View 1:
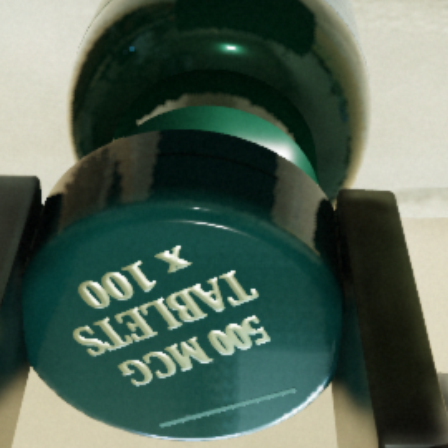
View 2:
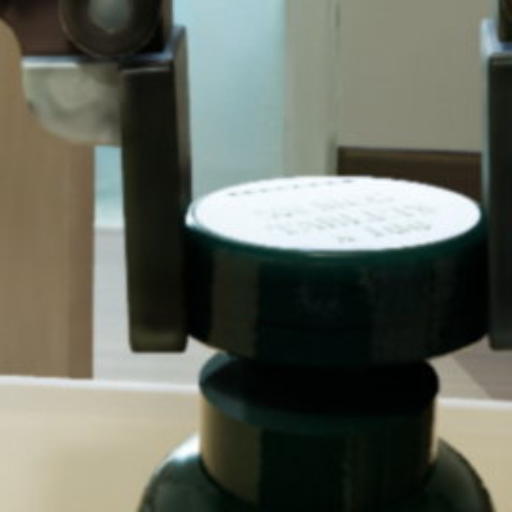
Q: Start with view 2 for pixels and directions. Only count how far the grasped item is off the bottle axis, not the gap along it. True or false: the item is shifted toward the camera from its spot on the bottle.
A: False
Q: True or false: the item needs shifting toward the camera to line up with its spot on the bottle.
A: True
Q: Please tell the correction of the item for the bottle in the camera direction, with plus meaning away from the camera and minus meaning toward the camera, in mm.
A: -2.4 mm
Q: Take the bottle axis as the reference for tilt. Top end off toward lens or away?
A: away
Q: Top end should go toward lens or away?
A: toward
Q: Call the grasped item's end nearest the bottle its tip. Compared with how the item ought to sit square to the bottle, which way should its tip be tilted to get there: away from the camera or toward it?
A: Away from the camera
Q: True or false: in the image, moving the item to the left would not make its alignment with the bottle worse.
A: True
